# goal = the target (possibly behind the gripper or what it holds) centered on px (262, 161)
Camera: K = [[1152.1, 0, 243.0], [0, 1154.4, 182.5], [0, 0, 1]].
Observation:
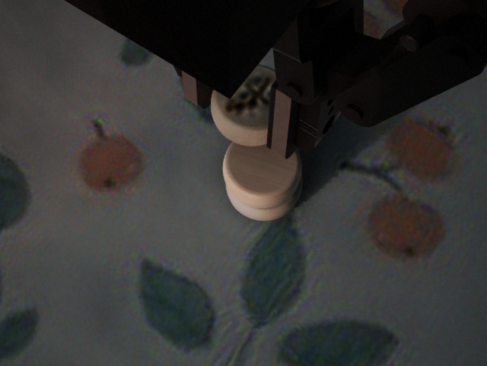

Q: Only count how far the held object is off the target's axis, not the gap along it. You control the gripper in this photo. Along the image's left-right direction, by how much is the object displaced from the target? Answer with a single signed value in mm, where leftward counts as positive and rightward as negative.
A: +4.3 mm
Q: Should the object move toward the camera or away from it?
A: toward
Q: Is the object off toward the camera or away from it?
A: away
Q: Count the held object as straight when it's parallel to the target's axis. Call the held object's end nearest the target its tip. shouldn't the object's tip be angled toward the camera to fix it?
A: no
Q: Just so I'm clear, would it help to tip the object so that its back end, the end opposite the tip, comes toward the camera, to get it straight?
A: Yes
